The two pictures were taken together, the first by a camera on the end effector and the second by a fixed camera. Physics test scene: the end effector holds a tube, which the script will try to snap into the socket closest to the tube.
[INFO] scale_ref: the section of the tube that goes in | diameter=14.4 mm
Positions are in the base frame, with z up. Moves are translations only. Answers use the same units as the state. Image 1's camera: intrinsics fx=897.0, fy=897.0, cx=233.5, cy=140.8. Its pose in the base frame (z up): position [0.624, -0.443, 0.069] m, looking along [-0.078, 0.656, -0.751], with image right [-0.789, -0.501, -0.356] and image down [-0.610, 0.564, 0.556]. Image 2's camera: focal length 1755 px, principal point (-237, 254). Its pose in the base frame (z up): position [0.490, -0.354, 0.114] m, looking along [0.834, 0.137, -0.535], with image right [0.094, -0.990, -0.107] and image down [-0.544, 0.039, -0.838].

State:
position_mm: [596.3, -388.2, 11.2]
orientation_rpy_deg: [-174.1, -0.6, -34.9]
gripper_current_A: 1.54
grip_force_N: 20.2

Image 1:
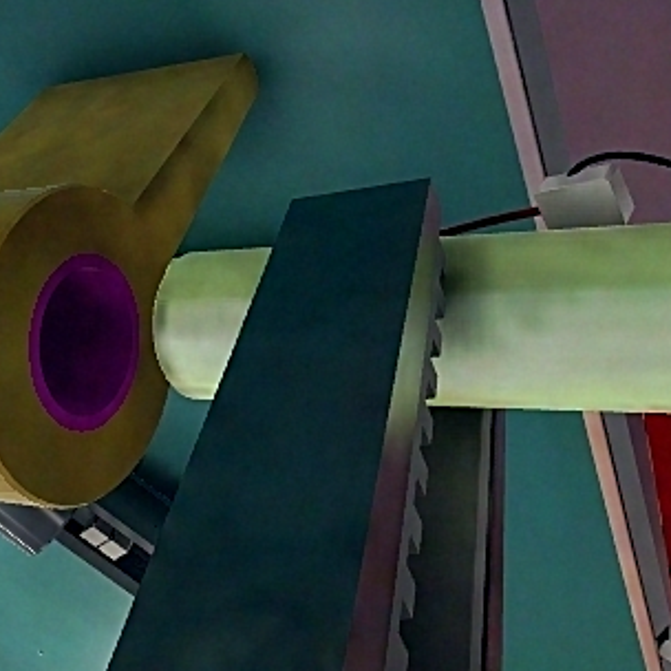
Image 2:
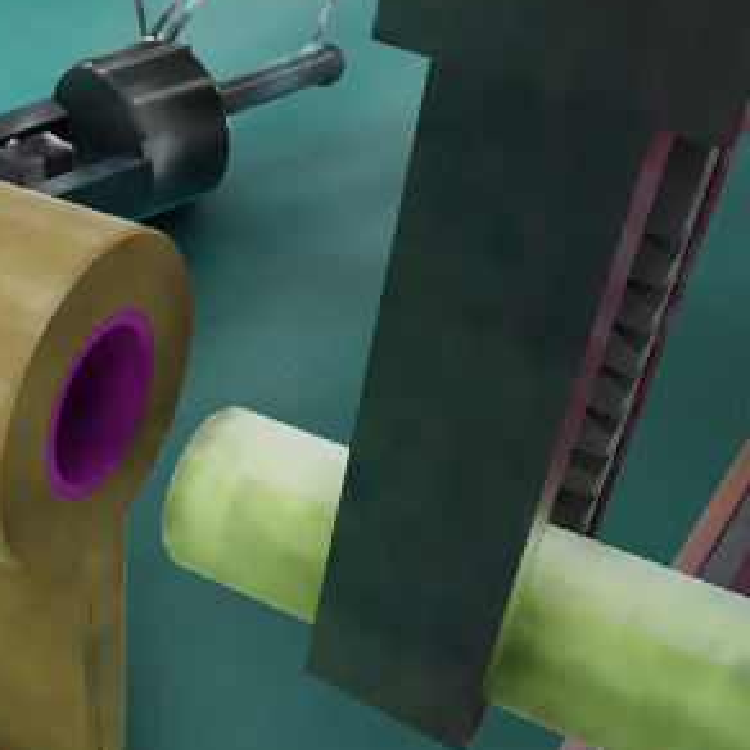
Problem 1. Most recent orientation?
[-174.1, -0.6, -34.9]
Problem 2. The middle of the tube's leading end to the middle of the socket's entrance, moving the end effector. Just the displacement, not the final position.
[6.7, 7.6, 3.3]
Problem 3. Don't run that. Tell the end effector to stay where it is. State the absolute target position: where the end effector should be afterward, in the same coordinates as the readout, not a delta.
[596.3, -388.2, 11.2]
